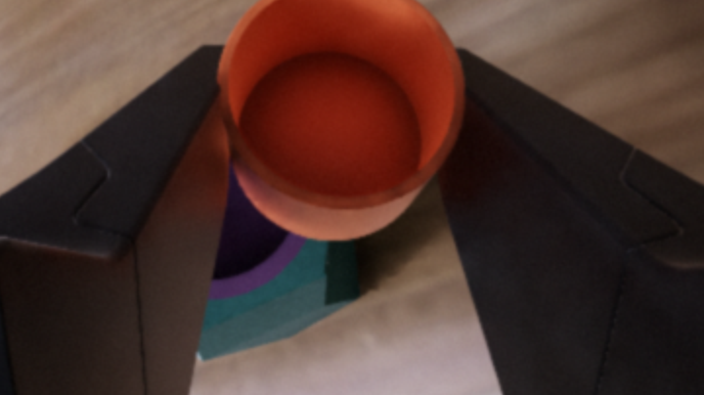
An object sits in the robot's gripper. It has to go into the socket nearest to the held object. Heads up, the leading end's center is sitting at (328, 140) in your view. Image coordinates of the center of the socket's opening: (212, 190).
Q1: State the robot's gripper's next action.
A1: Swing the object's tail end 9° away from the viewer, pivoting on its leading end. Shift the object 19 mm to the left and 8 mm away from the viewer. Then slide it straight in.
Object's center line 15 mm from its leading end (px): (334, 108)
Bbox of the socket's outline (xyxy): [126, 112, 299, 279]
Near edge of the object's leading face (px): (343, 241)
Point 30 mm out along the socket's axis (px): (193, 119)
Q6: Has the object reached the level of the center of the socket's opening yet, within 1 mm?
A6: No
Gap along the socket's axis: 34 mm
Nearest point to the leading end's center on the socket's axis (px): (190, 107)
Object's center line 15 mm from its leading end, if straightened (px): (330, 91)
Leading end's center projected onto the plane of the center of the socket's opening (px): (324, 219)
